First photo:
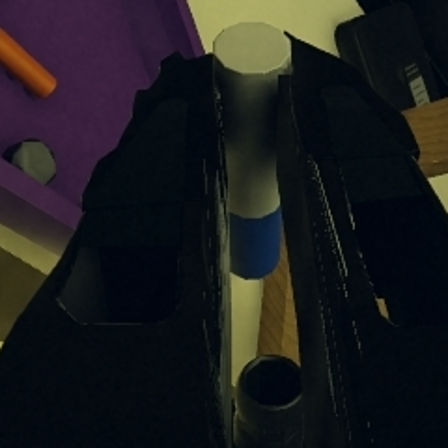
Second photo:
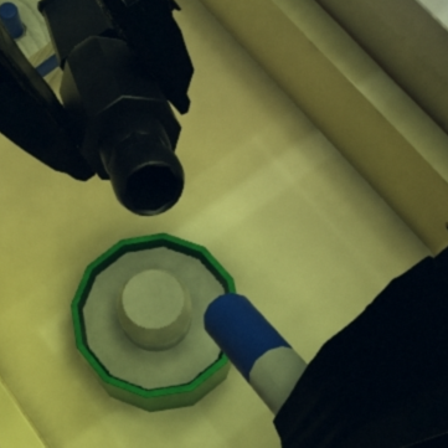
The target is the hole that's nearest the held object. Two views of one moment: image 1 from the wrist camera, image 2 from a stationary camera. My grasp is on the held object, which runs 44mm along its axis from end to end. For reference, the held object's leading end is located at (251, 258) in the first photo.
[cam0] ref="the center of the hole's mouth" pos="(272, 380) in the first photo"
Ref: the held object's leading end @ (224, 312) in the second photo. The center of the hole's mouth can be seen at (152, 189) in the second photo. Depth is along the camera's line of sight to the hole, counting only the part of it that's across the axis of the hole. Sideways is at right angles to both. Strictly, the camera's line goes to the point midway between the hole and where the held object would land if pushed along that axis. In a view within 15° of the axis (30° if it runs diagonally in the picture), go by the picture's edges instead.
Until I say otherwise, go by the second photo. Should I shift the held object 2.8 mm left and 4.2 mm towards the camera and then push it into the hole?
Not yet. Tilt the held object's tail end 11.1° left, pivoting on its leading end. Then make that move, and guide it straight in.
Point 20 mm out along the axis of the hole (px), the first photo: (276, 311)
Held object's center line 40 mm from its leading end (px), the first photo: (252, 71)
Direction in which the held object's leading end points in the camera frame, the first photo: [-0.03, 0.59, 0.80]
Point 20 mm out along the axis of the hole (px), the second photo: (178, 250)
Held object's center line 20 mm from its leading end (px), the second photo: (284, 382)
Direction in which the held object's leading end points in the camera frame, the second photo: [-0.32, -0.43, 0.85]
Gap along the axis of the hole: 34.9 mm
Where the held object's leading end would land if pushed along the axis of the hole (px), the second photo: (172, 199)
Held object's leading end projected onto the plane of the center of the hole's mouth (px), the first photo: (247, 389)
